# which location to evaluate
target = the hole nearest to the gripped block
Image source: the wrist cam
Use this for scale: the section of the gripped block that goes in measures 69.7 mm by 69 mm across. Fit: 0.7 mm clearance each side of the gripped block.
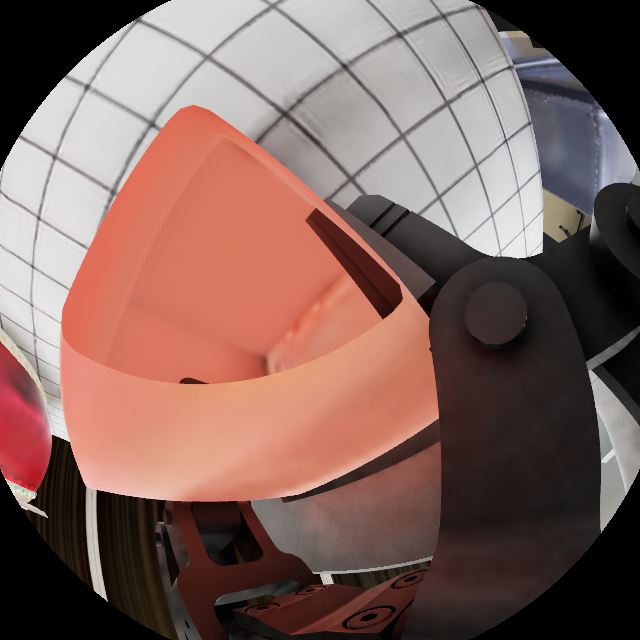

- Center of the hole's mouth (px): (323, 391)
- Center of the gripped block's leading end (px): (335, 369)
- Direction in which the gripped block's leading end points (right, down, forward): [0.66, 0.37, 0.65]
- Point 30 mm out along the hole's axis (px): (255, 370)
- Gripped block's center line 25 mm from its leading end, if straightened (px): (280, 347)
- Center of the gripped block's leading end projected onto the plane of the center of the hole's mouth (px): (339, 371)
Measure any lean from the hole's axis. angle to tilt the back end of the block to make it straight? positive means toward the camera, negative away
-2°
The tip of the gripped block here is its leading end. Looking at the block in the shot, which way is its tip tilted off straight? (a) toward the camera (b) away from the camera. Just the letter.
b
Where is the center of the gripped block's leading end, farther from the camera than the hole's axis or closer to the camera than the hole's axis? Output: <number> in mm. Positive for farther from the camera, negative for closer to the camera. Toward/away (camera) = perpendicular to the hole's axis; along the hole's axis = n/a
-4
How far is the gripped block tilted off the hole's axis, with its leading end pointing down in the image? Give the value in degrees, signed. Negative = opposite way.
-1
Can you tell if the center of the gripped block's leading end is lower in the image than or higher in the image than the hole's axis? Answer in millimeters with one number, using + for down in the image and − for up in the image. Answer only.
-9
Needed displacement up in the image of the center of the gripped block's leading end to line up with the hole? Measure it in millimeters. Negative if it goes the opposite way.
-9
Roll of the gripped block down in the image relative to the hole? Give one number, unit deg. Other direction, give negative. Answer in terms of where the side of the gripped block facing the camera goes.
-4
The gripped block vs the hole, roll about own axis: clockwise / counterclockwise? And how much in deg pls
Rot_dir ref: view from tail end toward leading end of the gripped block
4 deg counterclockwise
